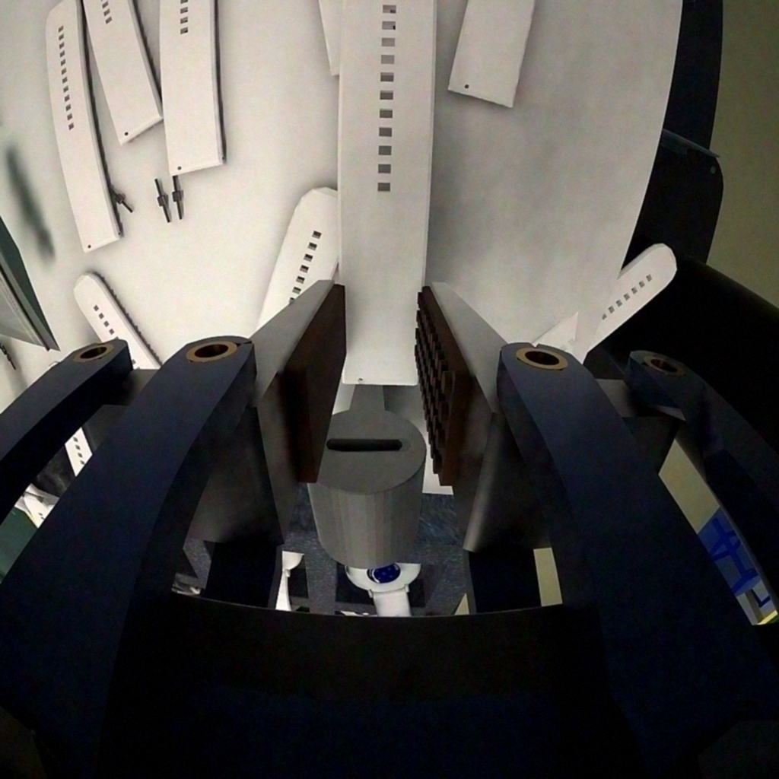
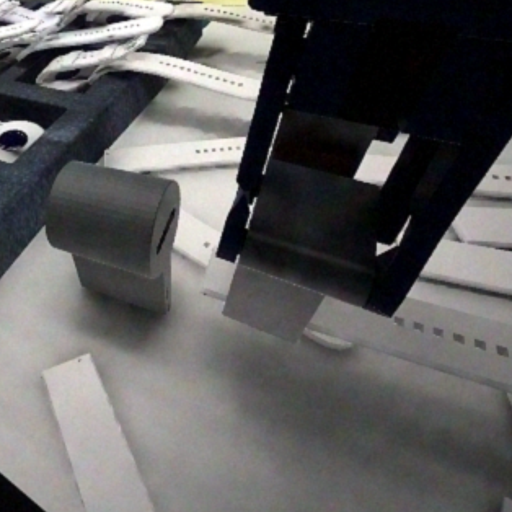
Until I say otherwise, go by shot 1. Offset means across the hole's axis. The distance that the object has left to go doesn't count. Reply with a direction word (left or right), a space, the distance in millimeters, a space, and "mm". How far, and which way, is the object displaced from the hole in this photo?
right 5.0 mm
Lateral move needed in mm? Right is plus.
-5.0 mm
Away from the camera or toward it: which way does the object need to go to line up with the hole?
toward
